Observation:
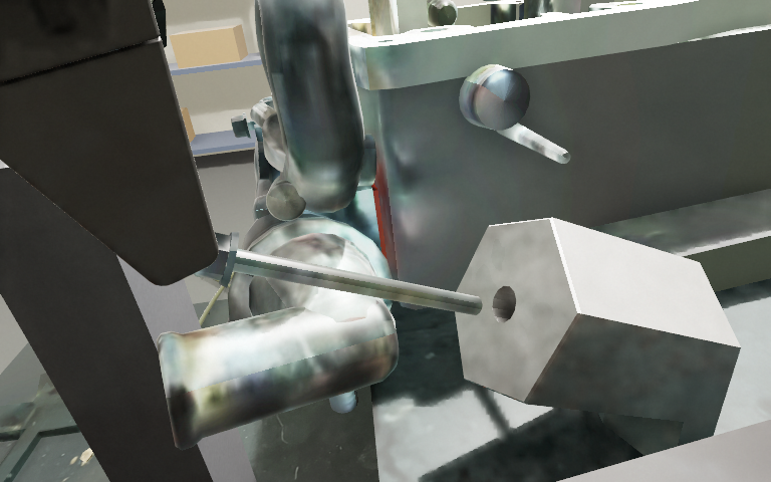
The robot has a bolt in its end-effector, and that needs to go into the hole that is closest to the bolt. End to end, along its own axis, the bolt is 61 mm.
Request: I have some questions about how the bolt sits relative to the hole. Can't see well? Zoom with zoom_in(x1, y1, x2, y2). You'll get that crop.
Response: zoom_in(370, 210, 570, 410)
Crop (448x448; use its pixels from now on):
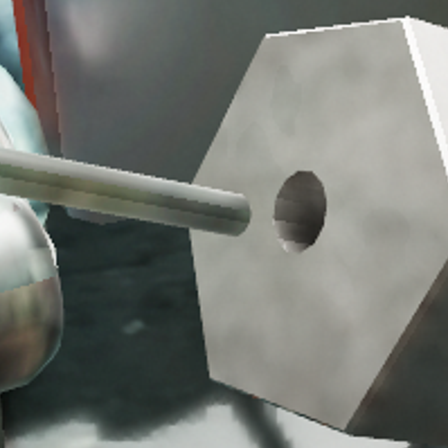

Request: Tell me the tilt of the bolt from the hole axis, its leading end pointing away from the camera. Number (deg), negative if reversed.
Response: 0

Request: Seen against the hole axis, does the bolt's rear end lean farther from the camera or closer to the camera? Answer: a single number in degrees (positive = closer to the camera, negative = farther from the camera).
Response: 0

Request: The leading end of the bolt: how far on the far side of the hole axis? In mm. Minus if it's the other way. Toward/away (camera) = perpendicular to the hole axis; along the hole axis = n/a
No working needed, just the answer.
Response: 0

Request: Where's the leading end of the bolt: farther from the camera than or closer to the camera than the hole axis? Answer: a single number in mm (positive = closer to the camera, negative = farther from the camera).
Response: 0

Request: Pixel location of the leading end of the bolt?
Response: (241, 216)

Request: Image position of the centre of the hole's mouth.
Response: (299, 211)

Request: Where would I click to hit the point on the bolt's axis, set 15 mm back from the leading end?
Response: (111, 191)

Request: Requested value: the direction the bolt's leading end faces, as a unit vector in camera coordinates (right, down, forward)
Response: [0.90, 0.21, 0.38]

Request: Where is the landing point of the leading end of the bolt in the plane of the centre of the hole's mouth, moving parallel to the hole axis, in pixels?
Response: (294, 227)
